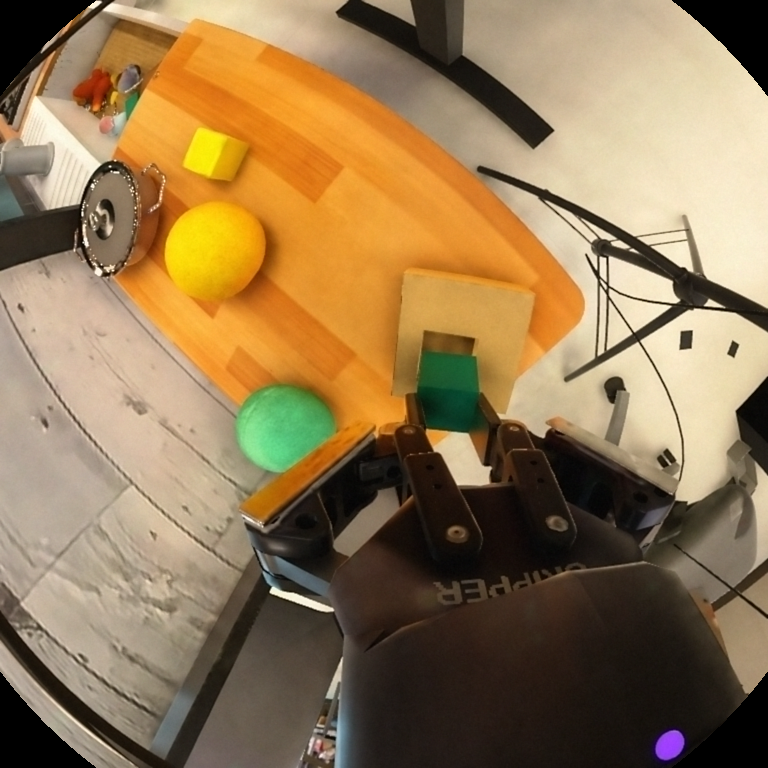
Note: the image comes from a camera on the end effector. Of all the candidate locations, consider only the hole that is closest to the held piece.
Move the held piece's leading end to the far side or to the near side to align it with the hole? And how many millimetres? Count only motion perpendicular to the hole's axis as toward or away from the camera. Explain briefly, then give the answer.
Leading end at [446, 374], hole at [446, 360]
Gap along the axis ≈ 7.2 mm
Pushed straight in, it lands at [446, 369]
Its miss has a component of 8.8 px to the far side
Scale that way ≈ 1.63 px/mm
Offset = 8.8 / 1.63 = 5.4 mm
Answer: 5.4 mm to the near side
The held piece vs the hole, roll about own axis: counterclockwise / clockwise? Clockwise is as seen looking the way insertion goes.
counterclockwise
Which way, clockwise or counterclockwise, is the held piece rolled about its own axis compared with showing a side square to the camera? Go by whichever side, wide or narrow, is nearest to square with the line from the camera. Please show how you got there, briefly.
Across its leading end, its midline runs from [420, 371] to [472, 377]
Square to the camera, that would run from [420, 373] to [472, 375]
So it's rolled about 5° clockwise
Answer: clockwise
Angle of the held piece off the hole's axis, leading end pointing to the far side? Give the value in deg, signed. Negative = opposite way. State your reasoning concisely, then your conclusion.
Leading end at [446, 374]
20 mm back along its center line: [445, 398]
If it were straight, that would be at [446, 390]
The difference has a component of 8.5 px to the far side
At about 1.77 px/mm, that's 8.5 / 1.77 = 4.8 mm
Its rear end leans asin(4.8 / 20) = 14° that way, so its leading end points to the near side
Answer: -14
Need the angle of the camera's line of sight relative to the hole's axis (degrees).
22
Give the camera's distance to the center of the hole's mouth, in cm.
18.8 cm
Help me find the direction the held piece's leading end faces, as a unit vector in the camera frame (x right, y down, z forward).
[0.17, -0.64, 0.75]
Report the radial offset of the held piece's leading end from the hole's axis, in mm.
5.4
